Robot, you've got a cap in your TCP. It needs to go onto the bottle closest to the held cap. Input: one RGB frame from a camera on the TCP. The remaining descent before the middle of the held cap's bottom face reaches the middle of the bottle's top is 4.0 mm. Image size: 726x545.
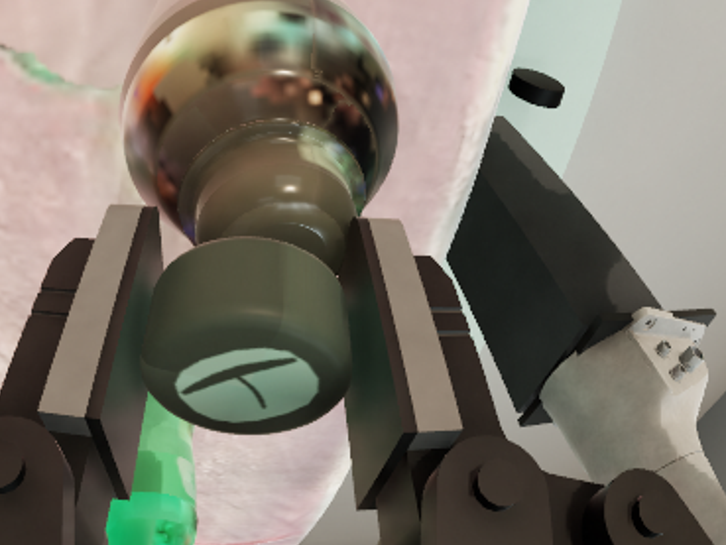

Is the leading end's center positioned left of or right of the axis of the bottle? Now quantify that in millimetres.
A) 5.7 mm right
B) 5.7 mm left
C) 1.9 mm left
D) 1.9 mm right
B
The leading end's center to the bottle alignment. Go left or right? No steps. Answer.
Right
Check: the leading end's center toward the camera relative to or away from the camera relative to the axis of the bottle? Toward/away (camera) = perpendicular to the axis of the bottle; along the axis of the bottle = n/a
Away
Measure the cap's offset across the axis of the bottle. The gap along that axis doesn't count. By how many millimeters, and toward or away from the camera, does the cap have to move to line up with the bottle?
4.7 mm toward the camera.
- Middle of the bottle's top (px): [281, 259]
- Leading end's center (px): [250, 305]
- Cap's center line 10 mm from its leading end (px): [249, 357]
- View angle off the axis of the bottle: 42°
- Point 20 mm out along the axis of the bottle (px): [300, 365]
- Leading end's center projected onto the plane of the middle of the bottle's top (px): [248, 286]
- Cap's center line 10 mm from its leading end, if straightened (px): [255, 356]
